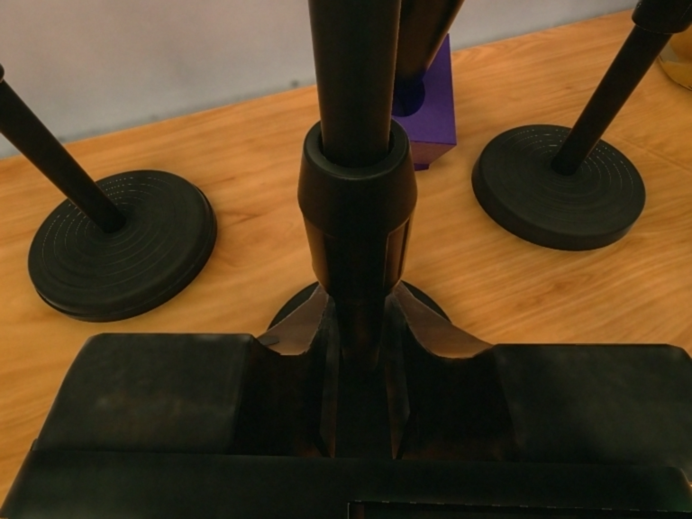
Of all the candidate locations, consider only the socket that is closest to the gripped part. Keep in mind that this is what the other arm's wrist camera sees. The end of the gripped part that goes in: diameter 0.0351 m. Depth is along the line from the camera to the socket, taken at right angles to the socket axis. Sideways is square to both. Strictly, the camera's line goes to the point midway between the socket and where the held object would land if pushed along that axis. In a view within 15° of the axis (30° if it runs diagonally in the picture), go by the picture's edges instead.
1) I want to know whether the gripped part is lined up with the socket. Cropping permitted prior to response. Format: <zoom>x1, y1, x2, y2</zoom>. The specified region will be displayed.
<zoom>300, 0, 460, 160</zoom>
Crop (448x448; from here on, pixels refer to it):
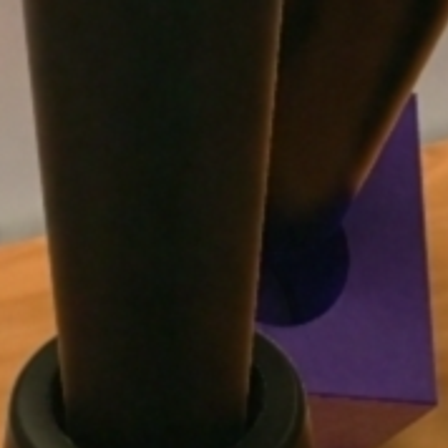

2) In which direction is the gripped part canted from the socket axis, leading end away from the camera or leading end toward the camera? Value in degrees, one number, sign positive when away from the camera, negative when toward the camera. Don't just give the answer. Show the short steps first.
If it were straight, the gripped part would be seen about 41° from end-on
It's seen about 42° from end-on
Its rear end leans 42 - 41 = 1° away from the camera, so its leading end points toward the camera
Answer: -1

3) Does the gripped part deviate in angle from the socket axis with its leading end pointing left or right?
right

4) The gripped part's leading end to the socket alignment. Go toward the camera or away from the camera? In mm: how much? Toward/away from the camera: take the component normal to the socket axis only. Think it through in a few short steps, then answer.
Leading end at [271, 183], socket at [272, 244]
Gap along the axis ≈ 8.7 mm
Pushed straight in, it lands at [255, 207]
Its miss has a component of 17.6 px away from the camera
Scale that way ≈ 3.8 px/mm
Offset = 17.6 / 3.8 = 4.6 mm
Answer: toward, 4.6 mm

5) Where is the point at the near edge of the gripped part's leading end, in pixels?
[231, 240]

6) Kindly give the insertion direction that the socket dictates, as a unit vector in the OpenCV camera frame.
[-0.27, 0.09, 0.96]

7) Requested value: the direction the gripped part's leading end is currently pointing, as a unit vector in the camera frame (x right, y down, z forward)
[-0.15, 0.18, 0.97]

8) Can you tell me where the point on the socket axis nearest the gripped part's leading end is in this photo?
[288, 222]

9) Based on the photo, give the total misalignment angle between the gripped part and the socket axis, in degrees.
9°

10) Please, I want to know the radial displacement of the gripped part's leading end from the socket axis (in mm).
9.0 mm
